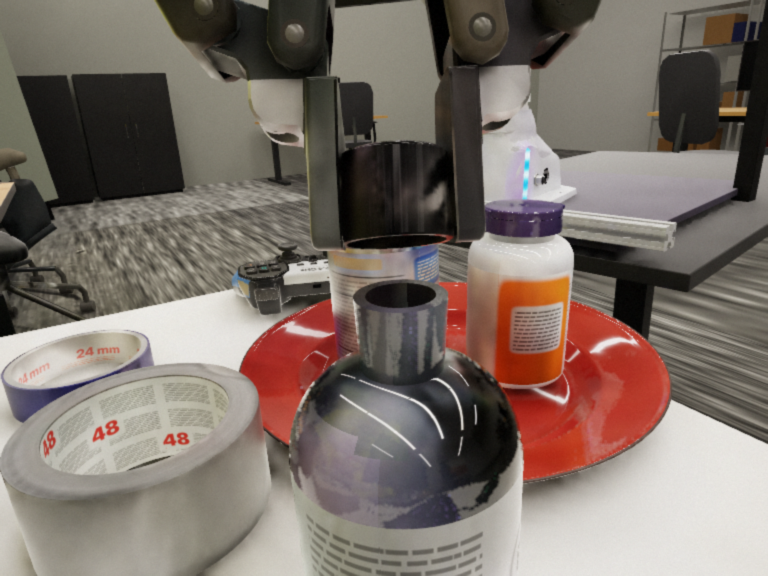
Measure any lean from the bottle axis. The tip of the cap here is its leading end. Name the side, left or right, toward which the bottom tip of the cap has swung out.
right
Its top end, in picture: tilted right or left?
left
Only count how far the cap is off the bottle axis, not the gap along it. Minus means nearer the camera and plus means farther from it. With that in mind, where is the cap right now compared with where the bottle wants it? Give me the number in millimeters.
+3.5 mm
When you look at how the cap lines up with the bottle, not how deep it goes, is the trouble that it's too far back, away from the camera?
Yes
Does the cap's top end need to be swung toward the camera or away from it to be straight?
The top end needs to be swung toward the camera.
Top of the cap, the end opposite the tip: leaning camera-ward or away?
Away
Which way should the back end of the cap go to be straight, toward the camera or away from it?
Toward the camera, by 21°.
